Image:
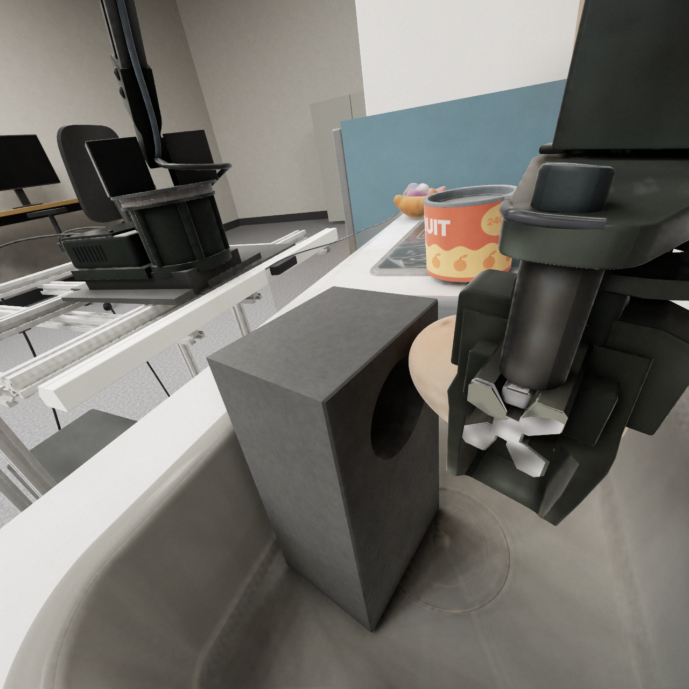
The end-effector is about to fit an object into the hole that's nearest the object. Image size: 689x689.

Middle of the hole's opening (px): [402, 405]
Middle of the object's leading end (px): [415, 346]
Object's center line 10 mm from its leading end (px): [443, 357]
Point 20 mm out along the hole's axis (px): [462, 426]
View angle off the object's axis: 66.3°
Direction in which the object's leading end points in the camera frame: [-0.75, -0.33, 0.57]
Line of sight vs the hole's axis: 66.6°
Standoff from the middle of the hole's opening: 1.1 mm
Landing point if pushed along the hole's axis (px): [412, 345]
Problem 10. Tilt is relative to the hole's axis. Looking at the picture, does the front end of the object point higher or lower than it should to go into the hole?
higher
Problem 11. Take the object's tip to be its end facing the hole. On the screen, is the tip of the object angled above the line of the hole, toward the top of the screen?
Yes
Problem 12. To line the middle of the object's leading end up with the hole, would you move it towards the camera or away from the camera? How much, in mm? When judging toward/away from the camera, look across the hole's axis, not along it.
Away, 4.6 mm
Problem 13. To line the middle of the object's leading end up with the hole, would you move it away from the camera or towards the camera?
Away
